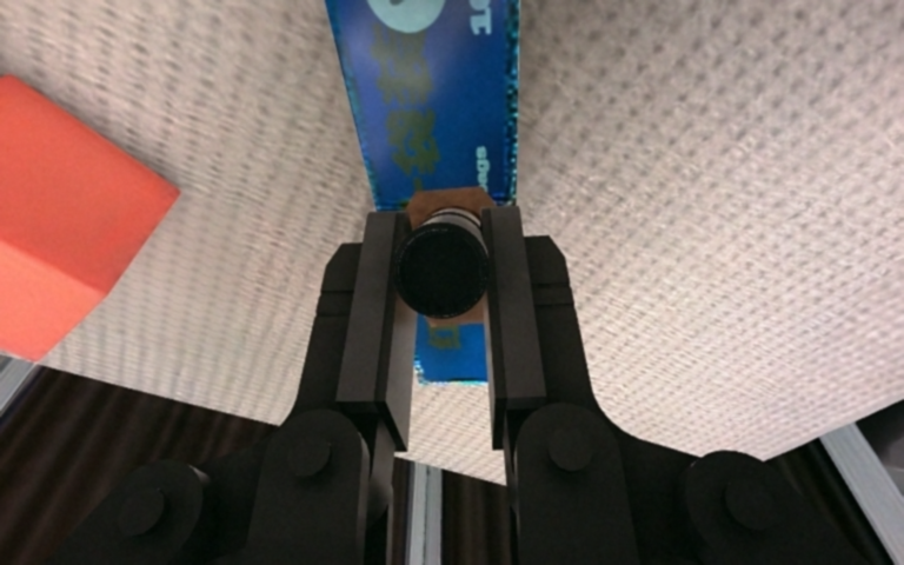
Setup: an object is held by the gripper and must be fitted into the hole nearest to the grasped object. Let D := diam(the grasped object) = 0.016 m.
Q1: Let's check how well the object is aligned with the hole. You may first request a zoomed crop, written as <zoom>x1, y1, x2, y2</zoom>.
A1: <zoom>240, 0, 620, 380</zoom>
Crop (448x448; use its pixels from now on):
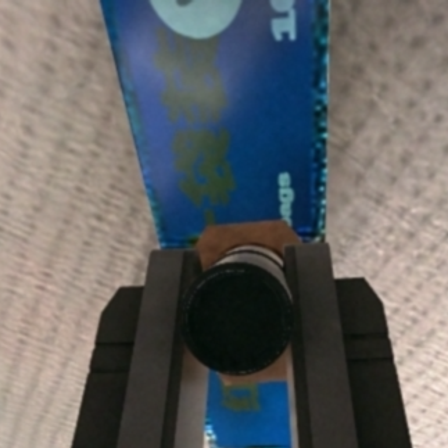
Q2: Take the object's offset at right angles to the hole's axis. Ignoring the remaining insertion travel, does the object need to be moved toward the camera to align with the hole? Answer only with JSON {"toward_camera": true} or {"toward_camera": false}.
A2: {"toward_camera": false}
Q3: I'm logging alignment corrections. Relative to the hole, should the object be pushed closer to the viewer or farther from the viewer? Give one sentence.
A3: It should be pushed farther from the viewer.
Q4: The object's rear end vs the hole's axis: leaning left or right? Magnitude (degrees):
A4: left, 2.8°
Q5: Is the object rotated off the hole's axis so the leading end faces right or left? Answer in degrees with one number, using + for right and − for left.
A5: 2.8
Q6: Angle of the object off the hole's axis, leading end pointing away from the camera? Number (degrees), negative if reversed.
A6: 25.7
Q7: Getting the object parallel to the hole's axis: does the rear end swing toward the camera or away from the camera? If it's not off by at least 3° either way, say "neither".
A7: away
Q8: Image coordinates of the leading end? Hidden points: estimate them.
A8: (250, 286)
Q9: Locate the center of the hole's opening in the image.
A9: (250, 285)
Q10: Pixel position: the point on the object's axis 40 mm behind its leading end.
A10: (238, 315)
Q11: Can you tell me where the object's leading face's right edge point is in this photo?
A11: (290, 282)
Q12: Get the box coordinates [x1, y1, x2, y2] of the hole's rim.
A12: [202, 242, 297, 331]
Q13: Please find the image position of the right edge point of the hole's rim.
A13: (297, 280)
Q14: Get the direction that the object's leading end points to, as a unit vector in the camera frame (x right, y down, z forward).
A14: [0.04, -0.17, 0.98]
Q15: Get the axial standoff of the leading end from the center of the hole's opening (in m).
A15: 0.005 m
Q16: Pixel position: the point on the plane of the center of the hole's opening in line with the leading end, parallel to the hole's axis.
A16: (251, 295)
